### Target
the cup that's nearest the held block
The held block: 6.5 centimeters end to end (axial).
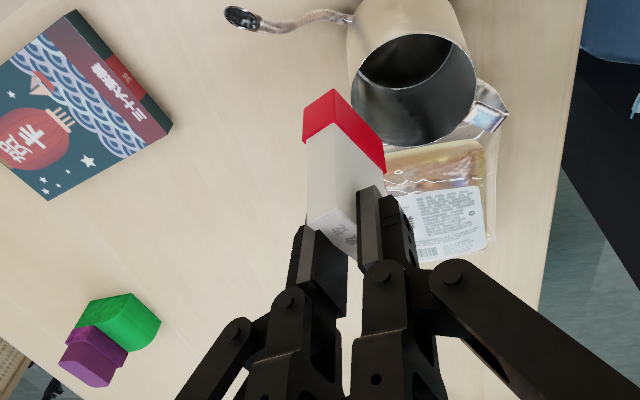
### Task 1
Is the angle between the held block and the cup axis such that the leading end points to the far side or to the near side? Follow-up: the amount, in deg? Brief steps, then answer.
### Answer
If it were straight, the held block would be seen about 30° from end-on
It's seen about 38° from end-on
Its tail end leans 38 - 30 = 8° to the far side, so its leading end points to the near side
Final answer: 8 degrees to the near side
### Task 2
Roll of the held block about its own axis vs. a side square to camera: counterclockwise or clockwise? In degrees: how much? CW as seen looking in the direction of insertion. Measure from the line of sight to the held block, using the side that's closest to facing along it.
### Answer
34 degrees counterclockwise
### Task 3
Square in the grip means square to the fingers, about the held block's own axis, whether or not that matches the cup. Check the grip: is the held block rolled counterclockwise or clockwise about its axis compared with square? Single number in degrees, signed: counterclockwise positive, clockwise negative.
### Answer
11
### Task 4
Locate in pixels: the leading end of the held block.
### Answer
(344, 125)
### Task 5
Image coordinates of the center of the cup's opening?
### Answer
(412, 95)
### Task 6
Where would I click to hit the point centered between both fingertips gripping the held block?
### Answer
(351, 226)
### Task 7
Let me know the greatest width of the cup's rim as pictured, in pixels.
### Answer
126
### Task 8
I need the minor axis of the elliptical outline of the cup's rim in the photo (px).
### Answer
109
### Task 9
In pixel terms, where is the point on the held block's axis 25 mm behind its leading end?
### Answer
(346, 162)
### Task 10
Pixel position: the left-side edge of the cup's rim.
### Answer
(352, 102)
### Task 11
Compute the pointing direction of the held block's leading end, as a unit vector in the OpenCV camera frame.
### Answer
[0.00, -0.74, 0.67]
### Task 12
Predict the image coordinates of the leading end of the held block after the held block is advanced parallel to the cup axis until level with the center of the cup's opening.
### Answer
(345, 95)
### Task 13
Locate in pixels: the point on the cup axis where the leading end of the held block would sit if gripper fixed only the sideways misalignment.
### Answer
(418, 125)
